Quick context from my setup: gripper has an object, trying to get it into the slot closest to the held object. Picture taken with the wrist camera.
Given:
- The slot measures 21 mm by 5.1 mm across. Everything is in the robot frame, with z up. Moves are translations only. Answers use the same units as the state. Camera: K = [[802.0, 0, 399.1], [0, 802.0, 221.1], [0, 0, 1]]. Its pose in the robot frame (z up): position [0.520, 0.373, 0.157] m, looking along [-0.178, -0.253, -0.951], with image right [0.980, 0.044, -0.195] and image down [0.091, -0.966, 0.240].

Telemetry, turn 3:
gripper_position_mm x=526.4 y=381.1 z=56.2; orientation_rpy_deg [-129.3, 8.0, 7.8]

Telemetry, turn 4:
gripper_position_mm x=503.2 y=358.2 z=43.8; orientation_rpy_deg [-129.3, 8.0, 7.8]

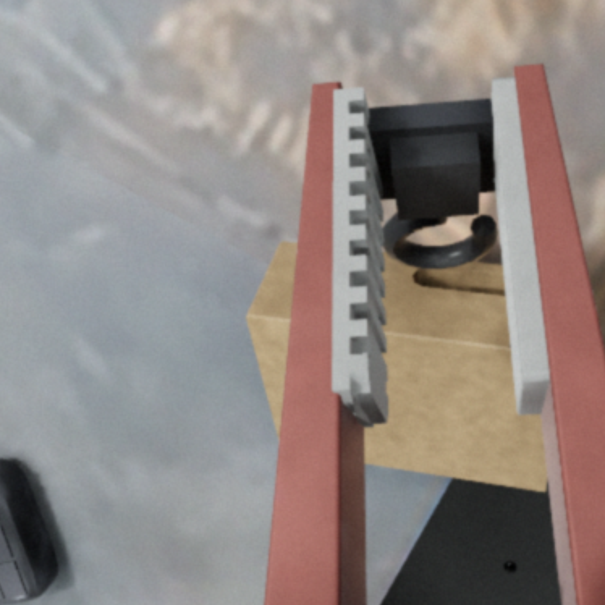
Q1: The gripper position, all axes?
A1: x=503.2 y=358.2 z=43.8
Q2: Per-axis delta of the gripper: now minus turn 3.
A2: x=-23.2 y=-22.9 z=-12.4
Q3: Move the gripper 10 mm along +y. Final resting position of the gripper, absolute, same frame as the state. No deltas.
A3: x=503.2 y=368.2 z=43.8
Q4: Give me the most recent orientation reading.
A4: [-129.3, 8.0, 7.8]
